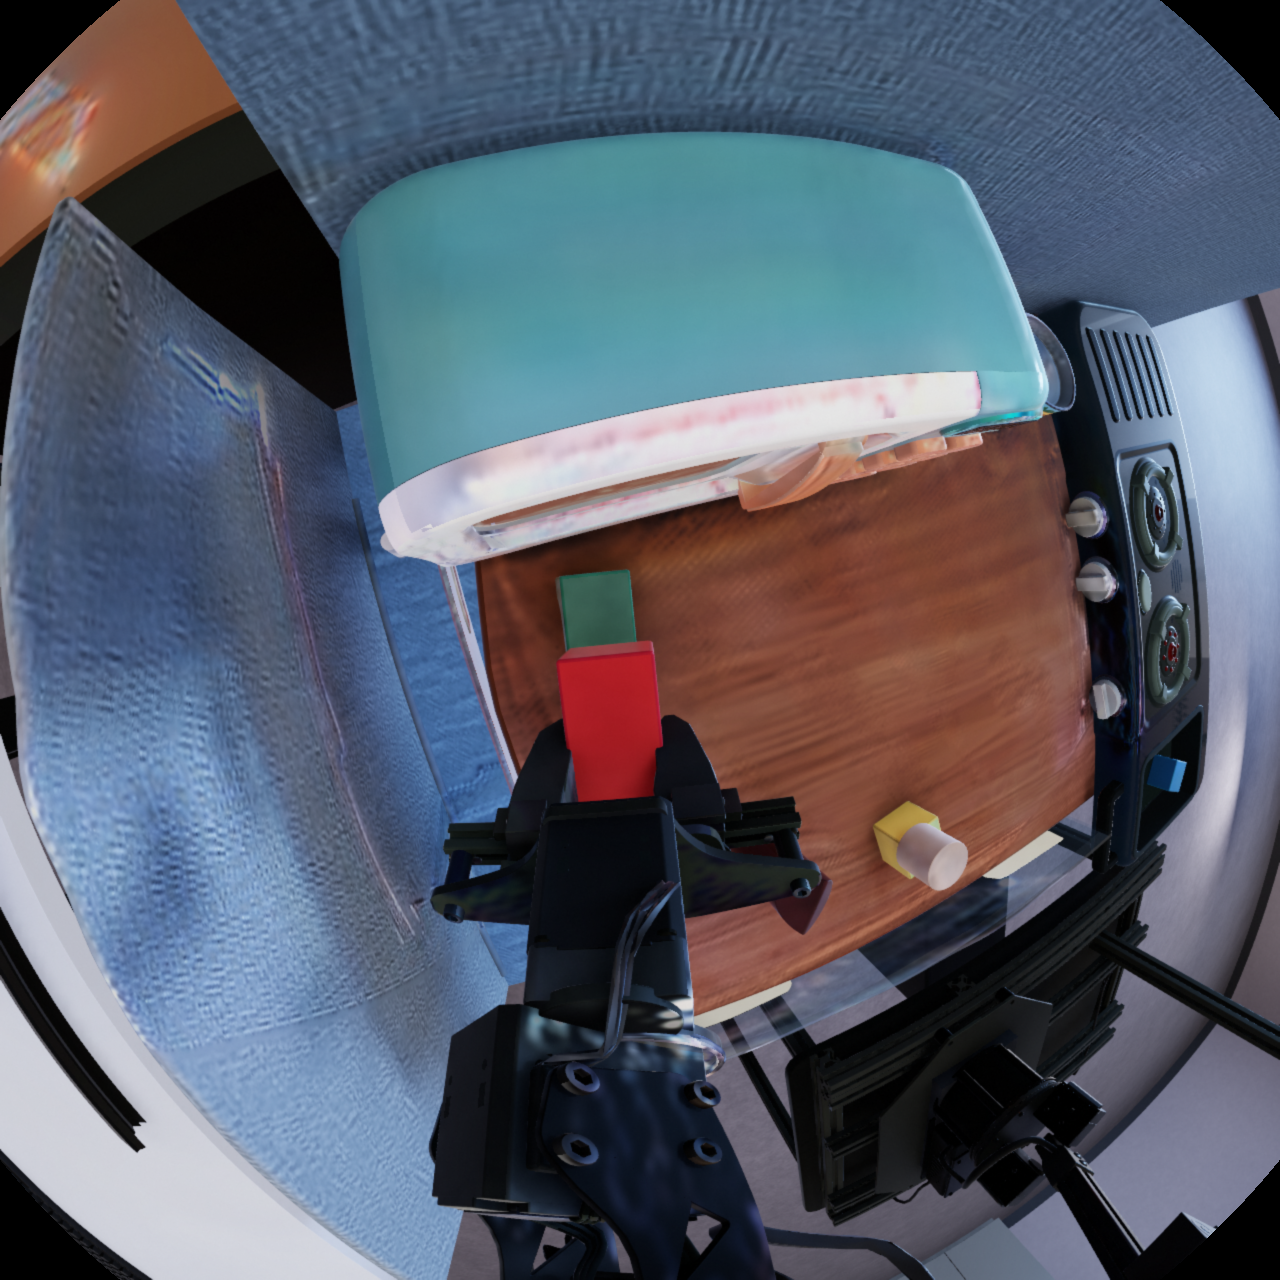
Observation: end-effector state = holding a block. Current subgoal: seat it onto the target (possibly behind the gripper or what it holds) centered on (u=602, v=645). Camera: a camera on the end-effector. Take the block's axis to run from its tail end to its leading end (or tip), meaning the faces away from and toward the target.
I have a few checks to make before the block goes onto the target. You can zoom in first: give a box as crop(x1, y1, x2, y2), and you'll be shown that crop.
crop(370, 430, 850, 910)
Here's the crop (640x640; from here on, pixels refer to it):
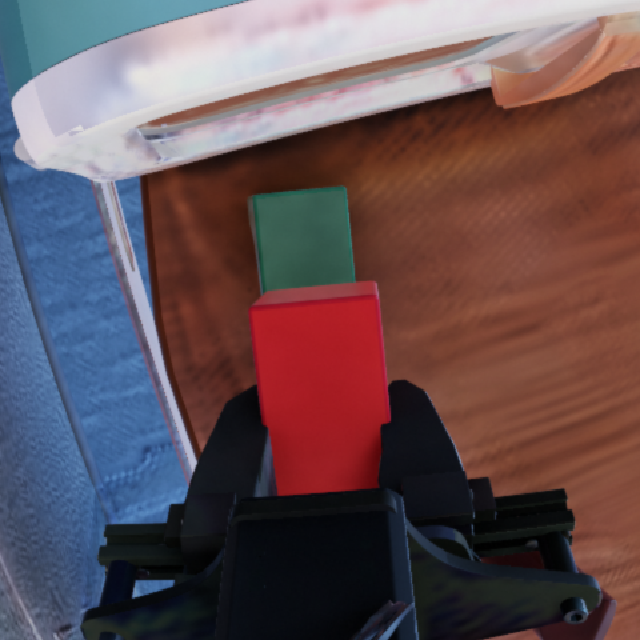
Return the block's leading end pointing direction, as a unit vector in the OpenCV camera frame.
[0.00, -0.11, 0.99]
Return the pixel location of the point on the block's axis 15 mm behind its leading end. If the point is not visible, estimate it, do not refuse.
[329, 411]
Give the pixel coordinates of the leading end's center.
[331, 396]
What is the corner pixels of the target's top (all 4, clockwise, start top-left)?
[251, 194], [347, 184], [366, 375], [273, 389]
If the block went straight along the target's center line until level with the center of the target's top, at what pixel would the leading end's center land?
[310, 367]
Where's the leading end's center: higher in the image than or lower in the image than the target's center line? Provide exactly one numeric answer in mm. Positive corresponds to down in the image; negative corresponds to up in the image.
25.5
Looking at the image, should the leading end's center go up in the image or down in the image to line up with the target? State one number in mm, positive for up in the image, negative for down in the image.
25.5
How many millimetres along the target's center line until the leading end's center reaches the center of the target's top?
Hard to tell from nearly end-on: about 34 to 58 mm. A look from the side would help.
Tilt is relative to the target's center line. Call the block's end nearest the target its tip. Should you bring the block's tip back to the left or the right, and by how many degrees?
The left, 12°
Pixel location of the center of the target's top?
[309, 287]
